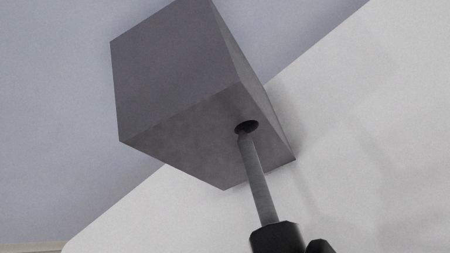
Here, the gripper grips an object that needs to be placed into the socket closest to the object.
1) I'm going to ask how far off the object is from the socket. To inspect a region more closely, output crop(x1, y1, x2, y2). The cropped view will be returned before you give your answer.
crop(190, 120, 300, 230)
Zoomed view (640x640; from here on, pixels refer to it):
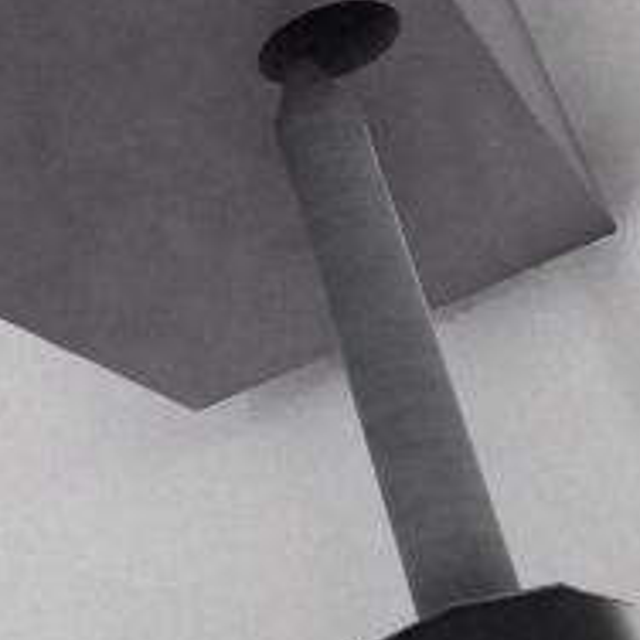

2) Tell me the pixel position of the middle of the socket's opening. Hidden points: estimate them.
[329, 43]

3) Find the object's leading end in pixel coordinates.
[299, 65]

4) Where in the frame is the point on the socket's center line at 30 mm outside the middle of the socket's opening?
[482, 456]

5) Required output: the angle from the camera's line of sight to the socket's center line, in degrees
61

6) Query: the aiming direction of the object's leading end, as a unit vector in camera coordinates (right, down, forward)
[-0.21, -0.77, 0.60]

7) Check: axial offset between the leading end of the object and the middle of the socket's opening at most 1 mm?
yes

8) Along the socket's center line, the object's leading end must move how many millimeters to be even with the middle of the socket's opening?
1 mm

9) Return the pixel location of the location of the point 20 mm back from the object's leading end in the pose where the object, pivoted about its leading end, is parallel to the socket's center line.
[393, 329]

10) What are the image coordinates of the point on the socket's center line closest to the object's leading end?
[333, 53]

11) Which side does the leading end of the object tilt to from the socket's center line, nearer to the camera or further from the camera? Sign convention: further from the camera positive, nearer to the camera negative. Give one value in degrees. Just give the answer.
+7

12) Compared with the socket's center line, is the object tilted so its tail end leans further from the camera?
no

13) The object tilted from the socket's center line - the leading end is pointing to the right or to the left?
right

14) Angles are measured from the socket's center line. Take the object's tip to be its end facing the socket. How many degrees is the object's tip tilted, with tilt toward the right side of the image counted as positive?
2°
